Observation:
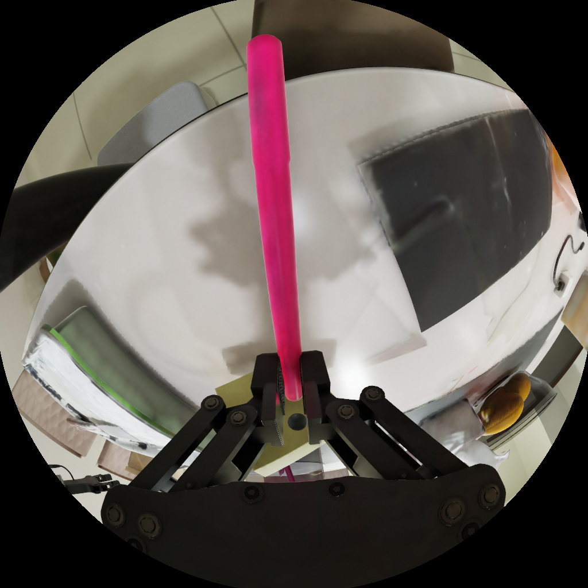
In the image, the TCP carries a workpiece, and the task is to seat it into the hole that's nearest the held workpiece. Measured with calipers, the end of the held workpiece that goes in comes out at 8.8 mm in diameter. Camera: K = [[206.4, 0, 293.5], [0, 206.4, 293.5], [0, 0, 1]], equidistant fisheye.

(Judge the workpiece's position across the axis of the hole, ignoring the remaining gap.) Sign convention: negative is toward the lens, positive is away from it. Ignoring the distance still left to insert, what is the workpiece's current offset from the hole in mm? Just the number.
3.9

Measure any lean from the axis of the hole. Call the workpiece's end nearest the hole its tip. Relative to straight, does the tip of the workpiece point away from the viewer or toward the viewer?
toward
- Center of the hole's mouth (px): [297, 421]
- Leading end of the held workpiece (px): [294, 395]
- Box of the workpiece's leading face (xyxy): [285, 388, 303, 402]
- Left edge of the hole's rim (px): [288, 422]
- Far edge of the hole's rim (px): [296, 413]
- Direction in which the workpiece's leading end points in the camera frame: [0.06, 0.88, 0.48]
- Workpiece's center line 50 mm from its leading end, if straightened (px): [284, 312]
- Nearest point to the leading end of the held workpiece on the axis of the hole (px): [295, 402]
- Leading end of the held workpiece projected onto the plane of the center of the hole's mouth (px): [297, 415]
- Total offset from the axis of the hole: 3.9 mm
